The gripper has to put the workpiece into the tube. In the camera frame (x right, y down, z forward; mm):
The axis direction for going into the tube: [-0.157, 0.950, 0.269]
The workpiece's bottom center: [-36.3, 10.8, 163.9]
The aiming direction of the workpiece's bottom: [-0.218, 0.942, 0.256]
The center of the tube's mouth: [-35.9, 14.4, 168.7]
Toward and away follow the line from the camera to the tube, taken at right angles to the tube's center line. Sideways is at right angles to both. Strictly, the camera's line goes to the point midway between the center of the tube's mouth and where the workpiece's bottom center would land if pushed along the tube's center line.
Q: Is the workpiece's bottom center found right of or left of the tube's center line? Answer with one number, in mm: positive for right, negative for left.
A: -2

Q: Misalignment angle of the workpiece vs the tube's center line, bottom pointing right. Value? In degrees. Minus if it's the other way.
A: -4

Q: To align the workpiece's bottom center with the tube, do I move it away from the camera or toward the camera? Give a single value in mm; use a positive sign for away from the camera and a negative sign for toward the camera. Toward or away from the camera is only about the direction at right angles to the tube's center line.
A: 3
